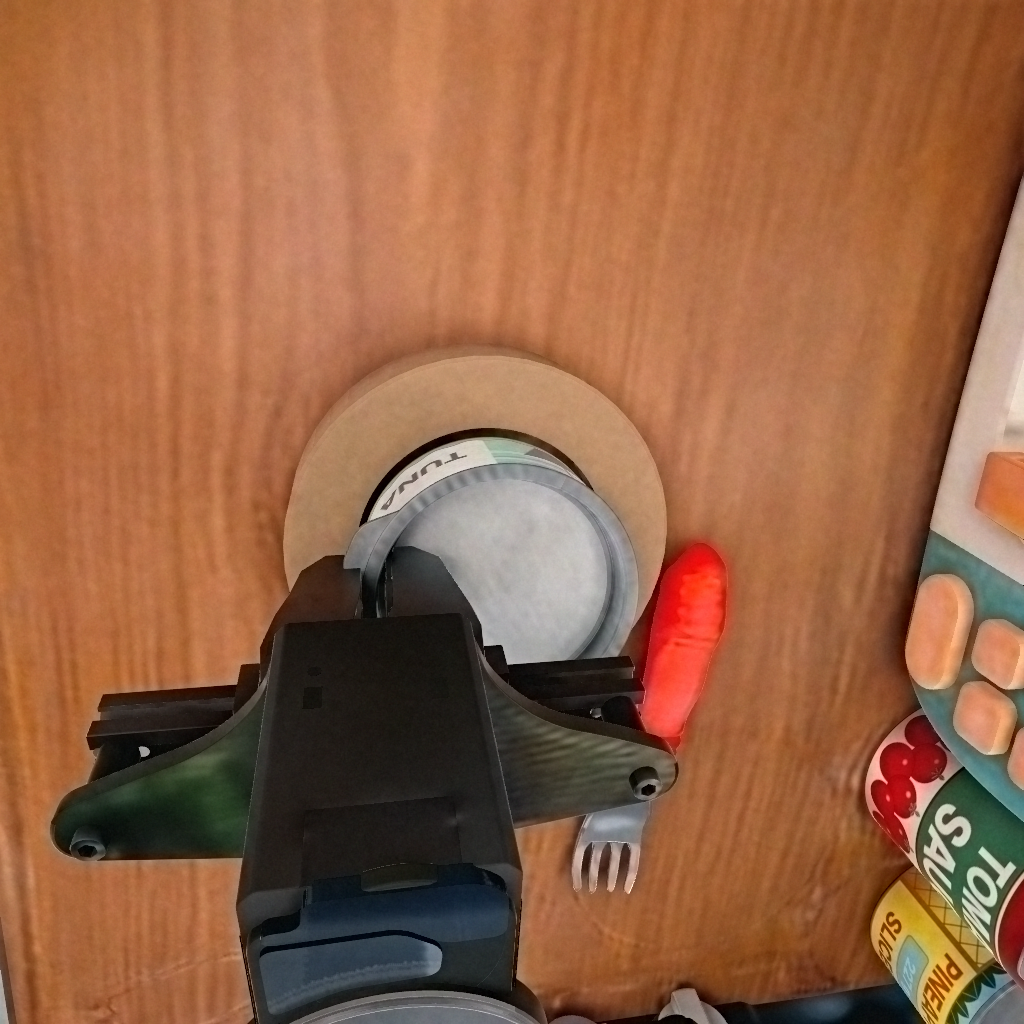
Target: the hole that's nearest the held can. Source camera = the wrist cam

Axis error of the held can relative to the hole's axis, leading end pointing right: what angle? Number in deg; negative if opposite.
-1
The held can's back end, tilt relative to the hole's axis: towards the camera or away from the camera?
towards
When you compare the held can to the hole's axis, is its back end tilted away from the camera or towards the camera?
towards
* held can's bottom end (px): (483, 553)
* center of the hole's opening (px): (483, 550)
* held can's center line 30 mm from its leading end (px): (503, 597)
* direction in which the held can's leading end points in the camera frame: [-0.19, -0.30, 0.94]
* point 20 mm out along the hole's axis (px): (495, 580)
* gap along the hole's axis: 2.4 mm
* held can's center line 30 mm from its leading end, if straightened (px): (502, 603)
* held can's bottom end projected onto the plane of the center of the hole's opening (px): (481, 550)
